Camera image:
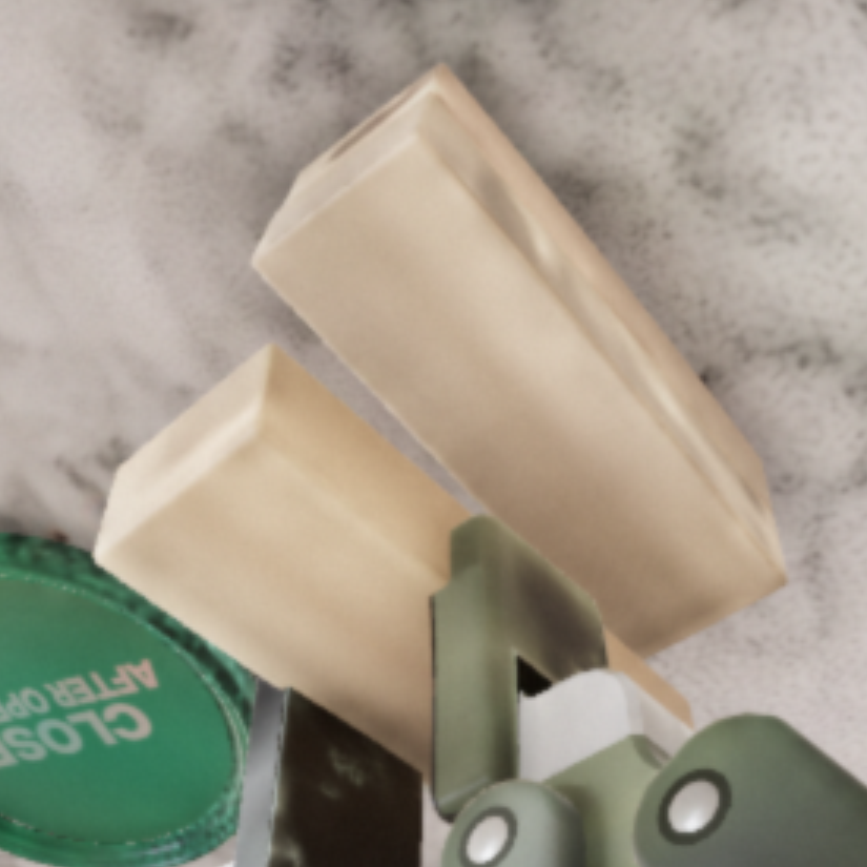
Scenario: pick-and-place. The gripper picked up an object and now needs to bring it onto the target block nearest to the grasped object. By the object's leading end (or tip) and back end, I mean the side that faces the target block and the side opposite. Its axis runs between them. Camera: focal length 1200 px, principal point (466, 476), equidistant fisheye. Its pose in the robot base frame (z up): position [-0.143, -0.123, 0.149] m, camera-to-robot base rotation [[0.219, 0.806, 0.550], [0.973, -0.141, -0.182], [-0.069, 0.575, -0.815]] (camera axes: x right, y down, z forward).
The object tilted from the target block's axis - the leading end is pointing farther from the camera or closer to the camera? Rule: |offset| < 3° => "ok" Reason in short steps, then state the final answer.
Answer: Leading end at (430, 597)
10 mm back along its center line: (431, 660)
If it were straight, that would be at (421, 656)
The difference has a component of 4.4 px farther from the camera
At about 6.4 px/mm, that's 4.4 / 6.4 = 0.7 mm
Its back end leans asin(0.7 / 10) = 4° that way, so its leading end points closer to the camera
=> Closer
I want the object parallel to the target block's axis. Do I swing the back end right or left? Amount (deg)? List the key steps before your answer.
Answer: Leading end at (430, 597)
10 mm back along its center line: (431, 660)
If it were straight, that would be at (421, 656)
The difference has a component of 9.7 px right
At about 8.95 px/mm, that's 9.7 / 8.95 = 1.1 mm
Its back end leans asin(1.1 / 10) = 6° that way, so its leading end points left
=> Left, 6°
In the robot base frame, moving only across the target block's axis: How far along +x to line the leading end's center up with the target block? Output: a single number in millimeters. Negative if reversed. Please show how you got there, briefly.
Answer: Move right ≈ 11.2 mm, along [0.28, 0.96, 0.00]
Move farther from the camera ≈ -16.3 mm, along [0.96, -0.28, 0.00]
x: 11.2 × 0.28 + -16.3 × 0.96 = -12.5 mm
=> -12.5
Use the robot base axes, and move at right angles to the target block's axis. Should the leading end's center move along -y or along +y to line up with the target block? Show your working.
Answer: Move right ≈ 11.2 mm, along [0.28, 0.96, 0.00]
Move farther from the camera ≈ -16.3 mm, along [0.96, -0.28, 0.00]
y: 11.2 × 0.96 + -16.3 × -0.28 = 15.3 mm
=> +y
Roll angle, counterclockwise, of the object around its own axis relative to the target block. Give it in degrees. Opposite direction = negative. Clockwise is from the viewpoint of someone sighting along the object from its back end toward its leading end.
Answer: 1
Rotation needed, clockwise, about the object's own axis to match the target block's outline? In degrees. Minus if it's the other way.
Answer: 1
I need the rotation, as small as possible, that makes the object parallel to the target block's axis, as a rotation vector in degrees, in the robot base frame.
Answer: [5, -6, 0]
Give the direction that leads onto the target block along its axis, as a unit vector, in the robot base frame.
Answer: [0.00, 0.00, -1.00]
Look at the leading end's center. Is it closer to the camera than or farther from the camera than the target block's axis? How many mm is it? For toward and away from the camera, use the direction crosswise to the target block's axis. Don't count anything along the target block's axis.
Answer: Farther, 16.3 mm
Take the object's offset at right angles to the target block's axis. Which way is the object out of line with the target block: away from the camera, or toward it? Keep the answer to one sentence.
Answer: It is out of line away from the camera.
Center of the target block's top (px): (541, 435)
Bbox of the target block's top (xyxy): [241, 125, 794, 670]
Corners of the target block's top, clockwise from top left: (241, 263), (417, 125), (794, 585), (631, 670)
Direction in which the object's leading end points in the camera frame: [-0.04, -0.64, 0.77]
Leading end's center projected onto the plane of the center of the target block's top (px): (438, 535)
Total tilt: 7°
